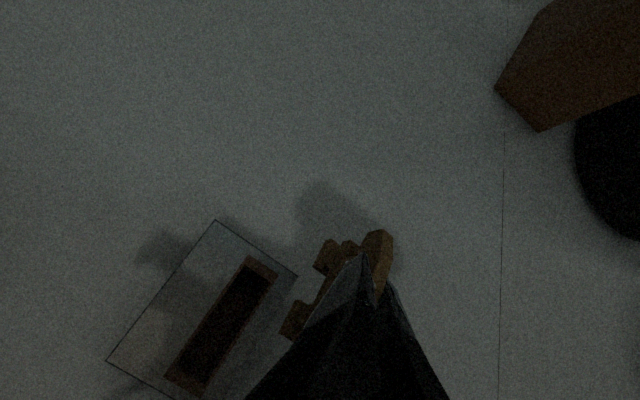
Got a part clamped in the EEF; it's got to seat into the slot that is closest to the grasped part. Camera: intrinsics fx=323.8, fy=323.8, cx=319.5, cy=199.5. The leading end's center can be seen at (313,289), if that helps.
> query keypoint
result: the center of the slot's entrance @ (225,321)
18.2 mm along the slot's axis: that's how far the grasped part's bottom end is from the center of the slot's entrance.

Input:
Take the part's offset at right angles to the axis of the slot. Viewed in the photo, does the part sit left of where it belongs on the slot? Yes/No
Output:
No

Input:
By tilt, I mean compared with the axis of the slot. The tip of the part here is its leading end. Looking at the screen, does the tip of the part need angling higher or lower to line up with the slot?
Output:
Higher

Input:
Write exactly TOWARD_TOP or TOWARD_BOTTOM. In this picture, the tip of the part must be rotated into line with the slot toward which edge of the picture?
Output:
TOWARD_TOP

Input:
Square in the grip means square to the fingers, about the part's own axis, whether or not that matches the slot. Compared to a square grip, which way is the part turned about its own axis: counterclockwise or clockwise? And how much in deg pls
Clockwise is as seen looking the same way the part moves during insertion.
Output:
Clockwise, 1 degree

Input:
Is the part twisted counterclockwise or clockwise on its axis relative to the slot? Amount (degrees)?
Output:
Counterclockwise, 1 degree

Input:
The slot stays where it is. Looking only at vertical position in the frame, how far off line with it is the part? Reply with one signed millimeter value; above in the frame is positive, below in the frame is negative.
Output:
+14.6 mm
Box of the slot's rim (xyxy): [173, 264, 270, 384]
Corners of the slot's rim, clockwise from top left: (244,264), (270,282), (204,384), (173,366)
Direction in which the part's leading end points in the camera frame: [-0.50, 0.23, 0.83]
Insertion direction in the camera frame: [-0.34, 0.19, 0.92]
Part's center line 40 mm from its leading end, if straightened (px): (351,296)
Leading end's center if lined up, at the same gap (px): (228,328)
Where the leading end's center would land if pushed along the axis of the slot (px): (301,286)
